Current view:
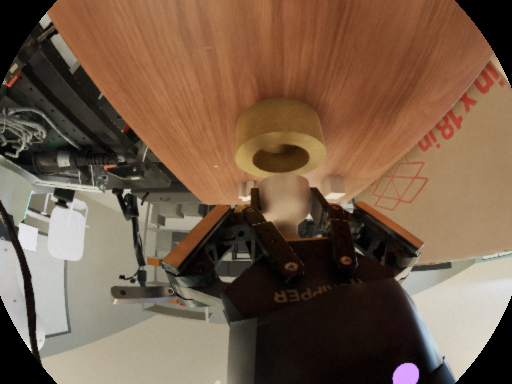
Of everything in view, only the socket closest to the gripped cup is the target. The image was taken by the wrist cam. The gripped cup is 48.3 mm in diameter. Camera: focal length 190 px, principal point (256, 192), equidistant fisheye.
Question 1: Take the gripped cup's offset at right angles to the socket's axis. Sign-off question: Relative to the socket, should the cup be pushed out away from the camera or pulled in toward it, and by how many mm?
In toward the camera, 12 mm

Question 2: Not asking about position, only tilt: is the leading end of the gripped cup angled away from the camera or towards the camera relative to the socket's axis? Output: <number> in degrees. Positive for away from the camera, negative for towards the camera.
0

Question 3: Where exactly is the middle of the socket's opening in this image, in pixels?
(281, 160)

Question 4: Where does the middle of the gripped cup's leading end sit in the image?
(283, 184)

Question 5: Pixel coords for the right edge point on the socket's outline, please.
(309, 158)

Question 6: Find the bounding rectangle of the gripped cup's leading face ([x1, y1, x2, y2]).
[257, 173, 308, 193]

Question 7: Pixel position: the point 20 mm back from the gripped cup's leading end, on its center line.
(284, 206)

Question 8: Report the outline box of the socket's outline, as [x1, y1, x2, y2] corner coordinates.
[252, 144, 309, 172]

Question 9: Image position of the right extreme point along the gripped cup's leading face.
(308, 183)

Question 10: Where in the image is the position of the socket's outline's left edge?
(252, 162)

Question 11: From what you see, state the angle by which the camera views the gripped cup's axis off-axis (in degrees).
68

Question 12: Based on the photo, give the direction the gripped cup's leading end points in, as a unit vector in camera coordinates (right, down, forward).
[-0.01, -0.94, 0.34]

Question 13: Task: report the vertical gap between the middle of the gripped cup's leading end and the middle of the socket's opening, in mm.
18

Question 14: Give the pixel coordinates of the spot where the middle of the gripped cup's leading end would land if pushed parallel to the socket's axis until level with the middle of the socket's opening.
(282, 166)

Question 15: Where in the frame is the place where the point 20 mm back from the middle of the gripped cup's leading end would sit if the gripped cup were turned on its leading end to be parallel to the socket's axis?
(284, 206)
